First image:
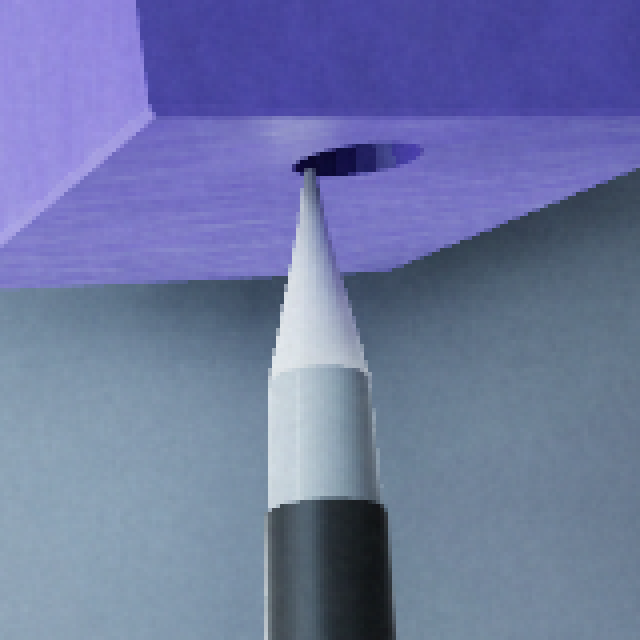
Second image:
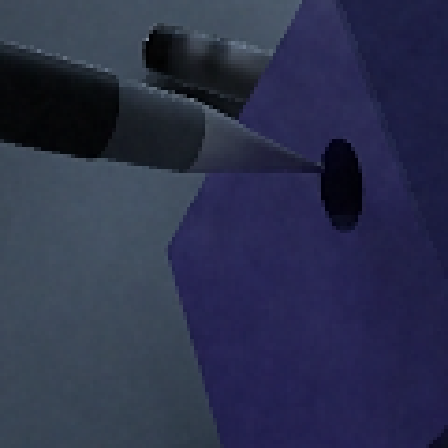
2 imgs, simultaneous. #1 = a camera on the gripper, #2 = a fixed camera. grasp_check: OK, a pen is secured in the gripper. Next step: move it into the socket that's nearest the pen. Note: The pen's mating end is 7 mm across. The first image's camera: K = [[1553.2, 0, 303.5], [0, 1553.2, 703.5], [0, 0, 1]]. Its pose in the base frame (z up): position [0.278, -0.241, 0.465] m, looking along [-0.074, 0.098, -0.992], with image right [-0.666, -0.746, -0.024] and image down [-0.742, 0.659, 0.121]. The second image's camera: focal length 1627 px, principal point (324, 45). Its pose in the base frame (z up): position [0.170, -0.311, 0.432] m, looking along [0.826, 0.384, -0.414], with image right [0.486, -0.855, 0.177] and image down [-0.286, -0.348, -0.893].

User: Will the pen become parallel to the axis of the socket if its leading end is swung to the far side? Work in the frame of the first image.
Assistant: no
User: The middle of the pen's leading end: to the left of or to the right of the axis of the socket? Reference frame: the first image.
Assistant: left
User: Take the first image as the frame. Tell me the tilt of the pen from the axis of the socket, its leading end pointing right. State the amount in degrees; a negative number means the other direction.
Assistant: +4
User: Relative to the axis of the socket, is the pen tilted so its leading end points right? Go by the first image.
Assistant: yes
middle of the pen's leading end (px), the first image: (310, 172)
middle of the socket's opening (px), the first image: (357, 160)
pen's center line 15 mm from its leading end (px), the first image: (319, 383)
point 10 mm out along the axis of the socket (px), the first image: (374, 310)
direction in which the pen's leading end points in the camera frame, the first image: [-0.04, -0.99, 0.16]
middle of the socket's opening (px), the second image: (341, 185)
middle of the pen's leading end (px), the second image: (323, 169)
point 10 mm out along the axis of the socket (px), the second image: (245, 193)
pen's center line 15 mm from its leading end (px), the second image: (187, 136)
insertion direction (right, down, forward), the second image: [0.89, -0.04, 0.46]
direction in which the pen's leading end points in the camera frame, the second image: [0.83, 0.24, 0.50]
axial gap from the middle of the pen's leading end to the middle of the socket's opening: 0.3 mm
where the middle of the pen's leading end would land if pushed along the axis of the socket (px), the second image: (326, 169)
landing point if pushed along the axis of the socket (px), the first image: (309, 167)
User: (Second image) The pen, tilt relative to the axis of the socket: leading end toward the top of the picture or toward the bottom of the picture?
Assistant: down
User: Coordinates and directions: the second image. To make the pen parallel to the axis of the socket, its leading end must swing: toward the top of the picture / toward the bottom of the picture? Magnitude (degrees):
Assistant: 15° up
